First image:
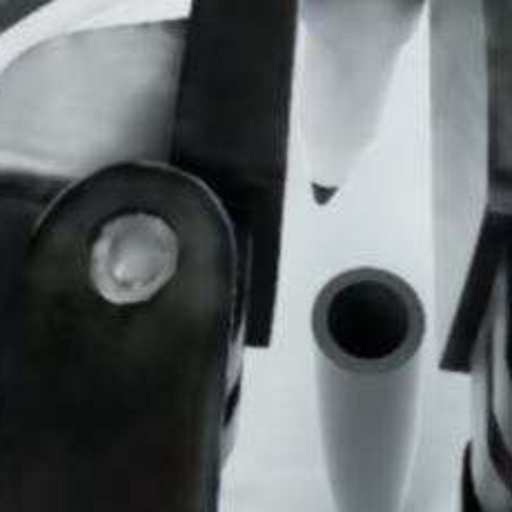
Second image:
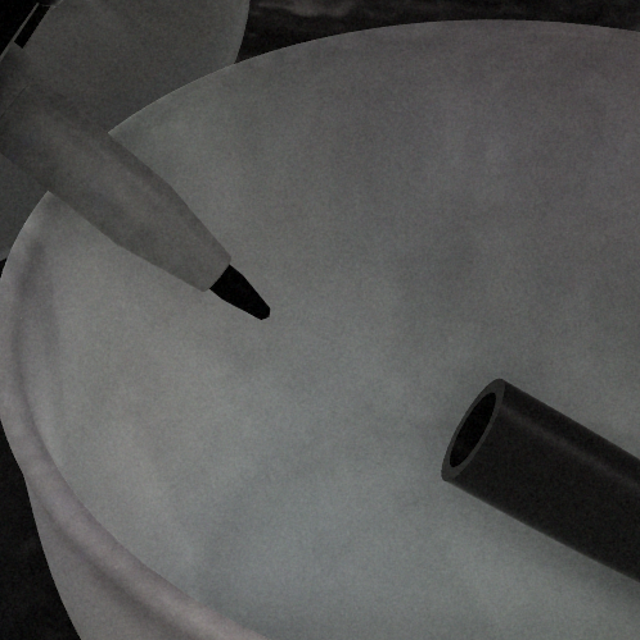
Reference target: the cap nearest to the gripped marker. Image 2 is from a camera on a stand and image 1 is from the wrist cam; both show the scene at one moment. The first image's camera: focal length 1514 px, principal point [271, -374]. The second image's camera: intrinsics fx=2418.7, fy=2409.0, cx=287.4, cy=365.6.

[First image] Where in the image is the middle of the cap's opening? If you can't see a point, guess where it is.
[368, 319]

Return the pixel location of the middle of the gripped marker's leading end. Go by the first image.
[321, 200]

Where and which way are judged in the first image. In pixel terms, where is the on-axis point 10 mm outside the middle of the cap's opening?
[368, 267]

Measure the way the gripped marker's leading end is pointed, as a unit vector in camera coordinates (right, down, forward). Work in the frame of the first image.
[-0.07, 0.74, 0.67]

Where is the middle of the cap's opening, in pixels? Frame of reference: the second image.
[472, 429]

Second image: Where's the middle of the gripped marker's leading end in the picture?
[269, 317]

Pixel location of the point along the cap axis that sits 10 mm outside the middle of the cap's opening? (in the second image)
[395, 386]

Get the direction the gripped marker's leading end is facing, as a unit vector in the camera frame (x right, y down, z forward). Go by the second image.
[0.77, 0.62, 0.17]

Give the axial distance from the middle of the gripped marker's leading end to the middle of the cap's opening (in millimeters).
26.8 mm

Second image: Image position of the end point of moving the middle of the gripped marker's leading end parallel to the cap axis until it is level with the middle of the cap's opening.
[484, 437]

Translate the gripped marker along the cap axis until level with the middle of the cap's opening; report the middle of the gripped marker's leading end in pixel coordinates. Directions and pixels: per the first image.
[325, 347]

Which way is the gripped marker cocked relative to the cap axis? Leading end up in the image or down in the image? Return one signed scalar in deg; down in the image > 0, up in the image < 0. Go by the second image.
10

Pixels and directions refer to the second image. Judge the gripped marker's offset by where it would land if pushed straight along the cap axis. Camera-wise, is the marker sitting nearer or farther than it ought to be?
nearer

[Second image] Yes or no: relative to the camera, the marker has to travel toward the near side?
No
